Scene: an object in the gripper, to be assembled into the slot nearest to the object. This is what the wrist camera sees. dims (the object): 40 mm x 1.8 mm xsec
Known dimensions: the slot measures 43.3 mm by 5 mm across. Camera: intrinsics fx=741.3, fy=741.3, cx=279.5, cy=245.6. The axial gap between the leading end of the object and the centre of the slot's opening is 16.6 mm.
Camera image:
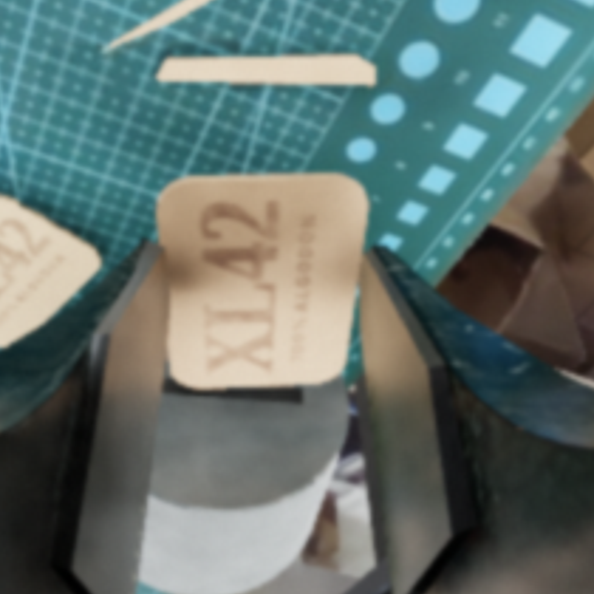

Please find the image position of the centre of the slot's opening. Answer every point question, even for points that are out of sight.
[220, 389]

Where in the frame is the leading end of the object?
[257, 383]

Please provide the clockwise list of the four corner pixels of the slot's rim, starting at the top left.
[136, 375], [302, 388], [303, 403], [134, 391]

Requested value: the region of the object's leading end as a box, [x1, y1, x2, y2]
[185, 377, 329, 389]

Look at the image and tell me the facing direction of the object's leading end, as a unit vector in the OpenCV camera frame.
[-0.04, 0.76, 0.65]

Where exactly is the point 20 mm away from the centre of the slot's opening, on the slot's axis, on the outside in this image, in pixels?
[229, 337]

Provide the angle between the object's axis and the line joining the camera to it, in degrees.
39 degrees

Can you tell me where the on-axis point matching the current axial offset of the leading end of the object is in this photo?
[227, 347]

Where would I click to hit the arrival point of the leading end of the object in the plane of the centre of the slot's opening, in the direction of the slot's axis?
[248, 425]

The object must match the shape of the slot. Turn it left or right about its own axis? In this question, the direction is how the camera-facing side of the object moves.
left

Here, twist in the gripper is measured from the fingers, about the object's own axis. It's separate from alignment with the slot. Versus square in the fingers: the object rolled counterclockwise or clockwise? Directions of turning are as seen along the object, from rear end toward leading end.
counterclockwise

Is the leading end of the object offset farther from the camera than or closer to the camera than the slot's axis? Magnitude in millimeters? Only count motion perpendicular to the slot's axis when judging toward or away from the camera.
closer, 9 mm

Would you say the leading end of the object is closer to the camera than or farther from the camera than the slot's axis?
closer
